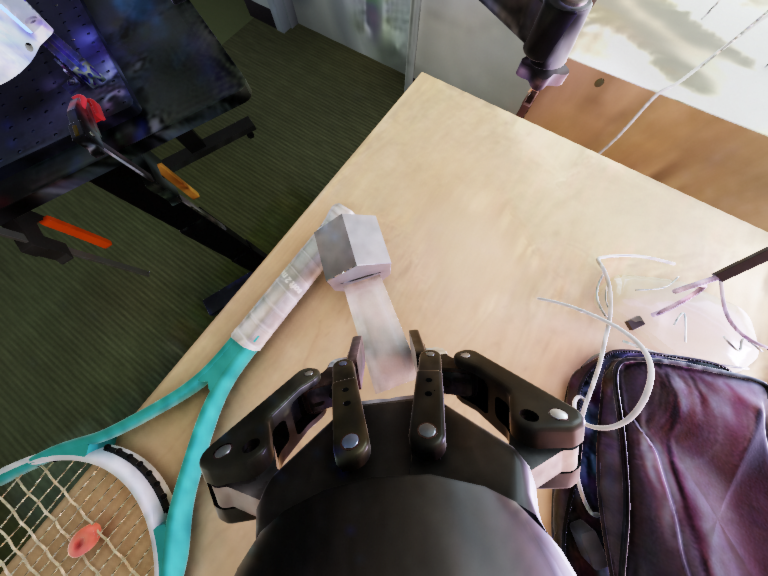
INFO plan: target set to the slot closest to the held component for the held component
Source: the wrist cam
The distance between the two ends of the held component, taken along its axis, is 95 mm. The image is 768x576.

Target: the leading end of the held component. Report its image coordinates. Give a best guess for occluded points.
[361, 280]
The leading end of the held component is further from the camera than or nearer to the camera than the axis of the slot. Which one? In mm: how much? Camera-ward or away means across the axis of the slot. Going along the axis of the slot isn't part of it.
Hard to tell from this view: somewhere between 11 mm nearer and 2 mm further. A closer look or another angle would help.
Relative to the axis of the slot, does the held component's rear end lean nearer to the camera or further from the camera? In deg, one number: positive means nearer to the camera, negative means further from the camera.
15
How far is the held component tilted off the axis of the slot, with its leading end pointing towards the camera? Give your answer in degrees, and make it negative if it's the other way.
-15
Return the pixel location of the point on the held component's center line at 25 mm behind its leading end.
[369, 303]
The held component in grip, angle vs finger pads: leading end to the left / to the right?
Left
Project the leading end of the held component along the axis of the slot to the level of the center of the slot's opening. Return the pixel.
[360, 277]
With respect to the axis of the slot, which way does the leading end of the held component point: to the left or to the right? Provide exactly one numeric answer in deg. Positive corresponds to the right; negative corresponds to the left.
-3
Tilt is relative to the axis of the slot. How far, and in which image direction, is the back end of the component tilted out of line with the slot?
3° to the right
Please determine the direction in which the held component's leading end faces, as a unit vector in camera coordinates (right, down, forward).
[-0.33, -0.82, 0.47]
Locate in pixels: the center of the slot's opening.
[361, 277]
